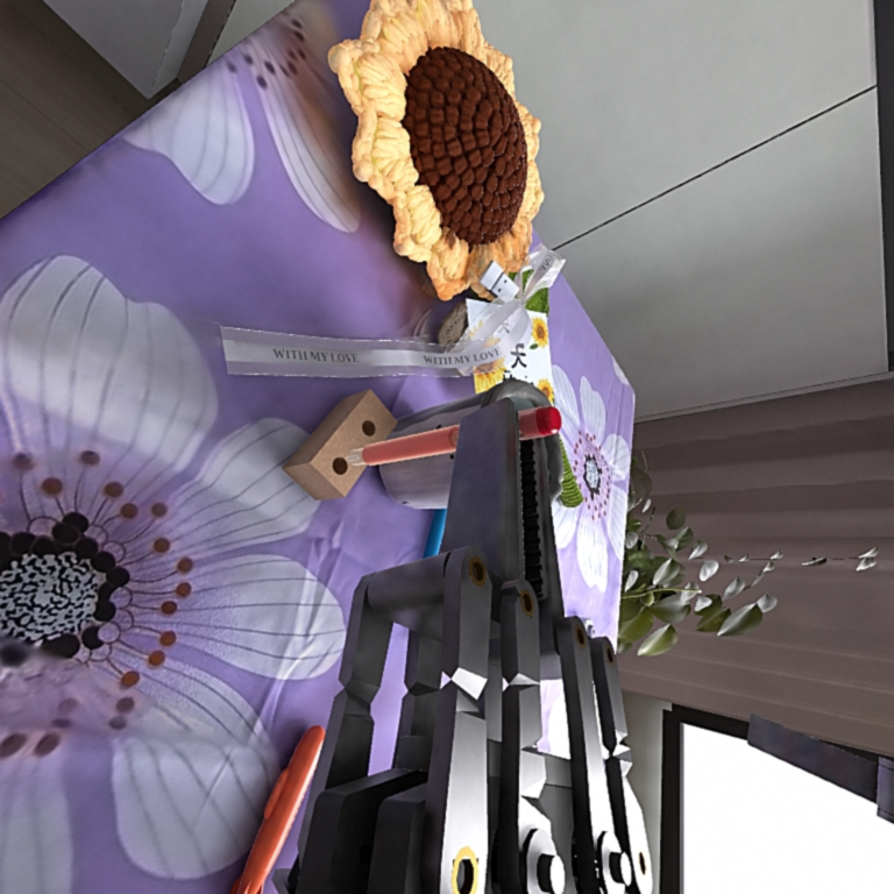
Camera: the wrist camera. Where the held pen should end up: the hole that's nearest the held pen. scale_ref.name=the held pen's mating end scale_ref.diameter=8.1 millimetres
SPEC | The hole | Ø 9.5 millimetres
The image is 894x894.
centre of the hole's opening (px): (340, 465)
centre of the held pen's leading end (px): (346, 459)
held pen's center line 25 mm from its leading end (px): (375, 453)
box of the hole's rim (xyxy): [332, 457, 347, 474]
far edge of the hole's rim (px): (347, 464)
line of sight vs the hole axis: 33 degrees
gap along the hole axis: 4.5 mm
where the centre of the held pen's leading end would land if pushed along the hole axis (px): (341, 460)
